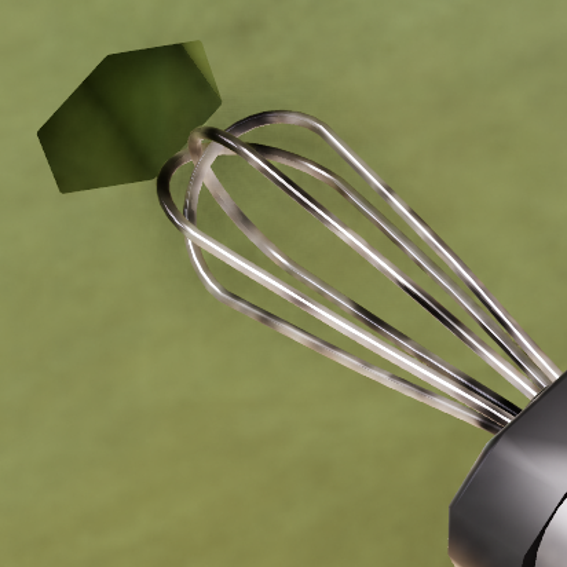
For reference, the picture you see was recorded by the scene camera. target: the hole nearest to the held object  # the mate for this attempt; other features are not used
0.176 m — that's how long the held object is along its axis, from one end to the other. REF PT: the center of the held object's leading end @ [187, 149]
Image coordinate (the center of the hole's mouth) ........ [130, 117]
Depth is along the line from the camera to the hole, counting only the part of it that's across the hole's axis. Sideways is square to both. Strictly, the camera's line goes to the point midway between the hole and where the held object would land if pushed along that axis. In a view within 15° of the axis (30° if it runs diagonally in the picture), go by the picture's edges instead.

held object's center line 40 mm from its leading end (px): [486, 374]
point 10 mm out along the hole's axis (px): [181, 191]
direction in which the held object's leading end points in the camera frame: [-0.62, -0.50, 0.60]
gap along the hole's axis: 5 mm
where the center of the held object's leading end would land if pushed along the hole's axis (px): [162, 114]
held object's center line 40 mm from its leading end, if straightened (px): [399, 454]
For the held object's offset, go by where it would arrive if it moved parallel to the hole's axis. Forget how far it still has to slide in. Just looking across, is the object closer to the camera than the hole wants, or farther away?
farther away
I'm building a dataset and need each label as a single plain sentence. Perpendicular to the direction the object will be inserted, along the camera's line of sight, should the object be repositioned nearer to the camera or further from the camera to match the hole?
It should be repositioned nearer to the camera.
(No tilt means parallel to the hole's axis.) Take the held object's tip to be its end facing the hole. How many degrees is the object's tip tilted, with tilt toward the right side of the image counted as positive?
-15°
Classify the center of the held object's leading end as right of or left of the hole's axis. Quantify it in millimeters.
right, 3 mm
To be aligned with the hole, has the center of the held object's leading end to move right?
no
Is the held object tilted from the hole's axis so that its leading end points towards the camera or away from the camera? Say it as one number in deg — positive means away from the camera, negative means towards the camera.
+1
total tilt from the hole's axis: 15°
